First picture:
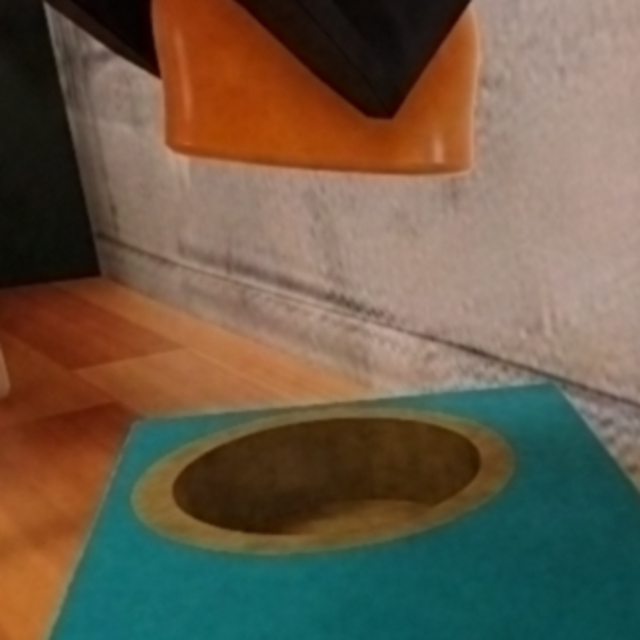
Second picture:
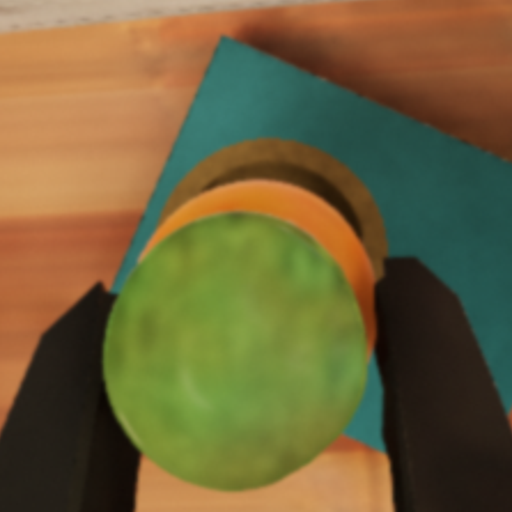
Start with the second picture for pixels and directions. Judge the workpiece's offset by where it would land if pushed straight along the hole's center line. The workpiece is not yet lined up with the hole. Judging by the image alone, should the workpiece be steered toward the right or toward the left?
Toward the left
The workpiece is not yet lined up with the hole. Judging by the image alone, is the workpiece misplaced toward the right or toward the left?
Toward the right
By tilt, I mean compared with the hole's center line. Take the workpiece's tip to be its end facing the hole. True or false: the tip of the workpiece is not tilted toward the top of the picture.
True
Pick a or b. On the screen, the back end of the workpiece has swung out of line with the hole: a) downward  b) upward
b
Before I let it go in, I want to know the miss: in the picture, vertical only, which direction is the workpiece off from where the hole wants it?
Up
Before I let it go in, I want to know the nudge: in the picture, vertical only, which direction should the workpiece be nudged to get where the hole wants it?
Down
